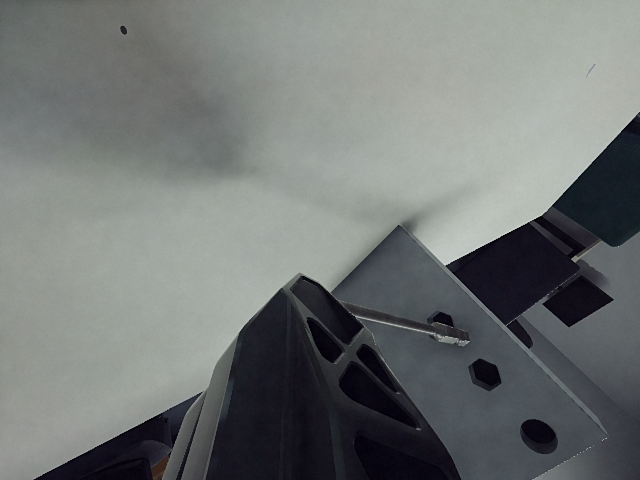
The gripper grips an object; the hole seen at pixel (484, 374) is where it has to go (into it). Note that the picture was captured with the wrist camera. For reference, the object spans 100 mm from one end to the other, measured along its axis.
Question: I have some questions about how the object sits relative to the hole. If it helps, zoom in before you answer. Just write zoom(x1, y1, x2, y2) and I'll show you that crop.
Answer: zoom(380, 250, 570, 440)
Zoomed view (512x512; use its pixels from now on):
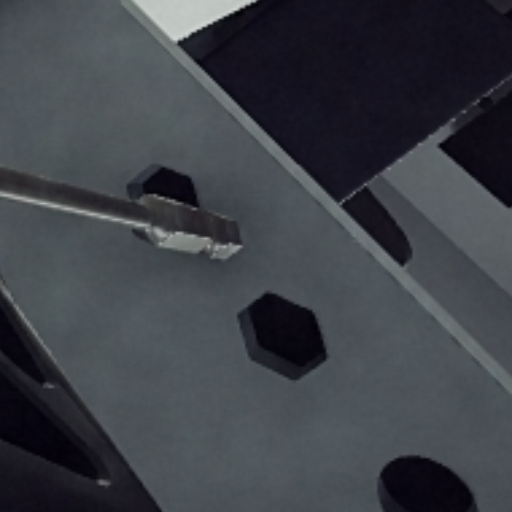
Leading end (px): (221, 236)
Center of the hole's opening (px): (281, 335)
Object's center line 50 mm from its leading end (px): (60, 197)
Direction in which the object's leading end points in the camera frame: [0.69, 0.31, 0.65]
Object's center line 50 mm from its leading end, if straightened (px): (140, 270)
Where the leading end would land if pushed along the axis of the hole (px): (234, 231)
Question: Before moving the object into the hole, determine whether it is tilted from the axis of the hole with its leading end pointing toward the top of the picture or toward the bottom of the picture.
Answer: Down
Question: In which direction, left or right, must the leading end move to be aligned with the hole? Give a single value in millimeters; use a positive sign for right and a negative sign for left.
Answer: 5
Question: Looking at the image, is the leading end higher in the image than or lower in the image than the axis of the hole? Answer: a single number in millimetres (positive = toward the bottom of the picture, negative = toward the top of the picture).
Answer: -16
